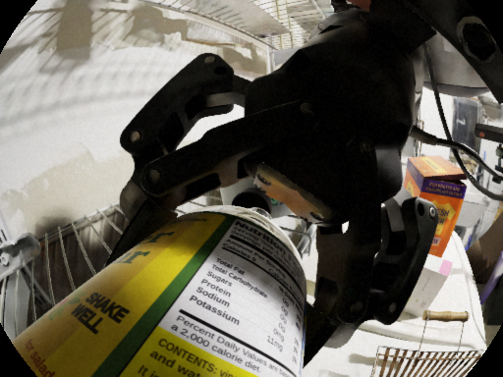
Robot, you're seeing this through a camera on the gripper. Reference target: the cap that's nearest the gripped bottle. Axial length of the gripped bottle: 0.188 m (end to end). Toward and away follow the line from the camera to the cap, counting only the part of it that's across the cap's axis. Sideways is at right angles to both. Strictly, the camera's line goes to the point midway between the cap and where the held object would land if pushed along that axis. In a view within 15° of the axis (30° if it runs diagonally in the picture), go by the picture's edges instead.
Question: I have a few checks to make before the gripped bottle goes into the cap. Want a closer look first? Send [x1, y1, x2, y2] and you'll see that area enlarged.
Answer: [190, 120, 390, 320]
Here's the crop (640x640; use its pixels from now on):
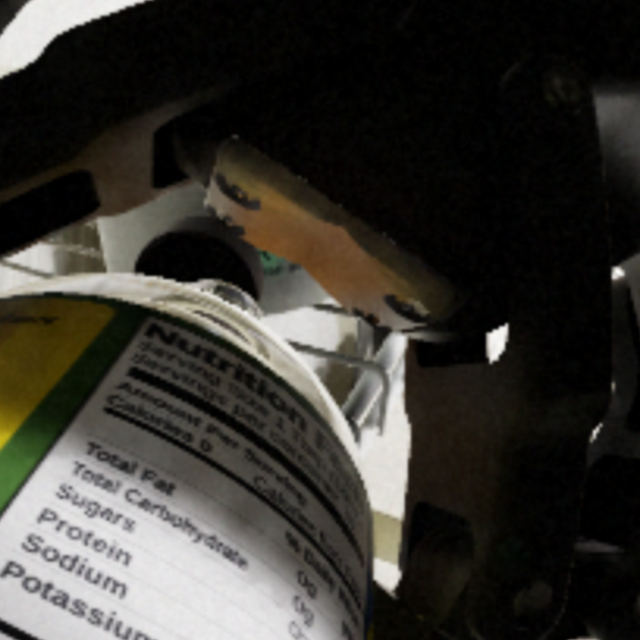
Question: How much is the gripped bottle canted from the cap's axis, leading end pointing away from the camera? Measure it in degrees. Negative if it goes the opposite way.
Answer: 7
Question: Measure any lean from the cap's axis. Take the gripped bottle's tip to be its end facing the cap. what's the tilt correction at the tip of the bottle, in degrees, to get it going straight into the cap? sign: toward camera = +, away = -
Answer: +7°
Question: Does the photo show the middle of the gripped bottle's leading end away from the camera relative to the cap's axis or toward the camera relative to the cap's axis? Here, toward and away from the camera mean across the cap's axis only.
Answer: away
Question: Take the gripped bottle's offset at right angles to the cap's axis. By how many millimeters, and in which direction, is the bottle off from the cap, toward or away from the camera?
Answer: 3.2 mm away from the camera
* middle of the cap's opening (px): [192, 290]
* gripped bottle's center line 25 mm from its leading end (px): [185, 383]
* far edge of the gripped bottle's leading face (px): [188, 369]
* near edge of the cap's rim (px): [218, 244]
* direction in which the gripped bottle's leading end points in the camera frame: [0.24, -0.25, 0.94]
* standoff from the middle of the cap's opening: 4.8 mm
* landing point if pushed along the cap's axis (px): [218, 319]
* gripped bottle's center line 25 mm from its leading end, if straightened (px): [178, 394]
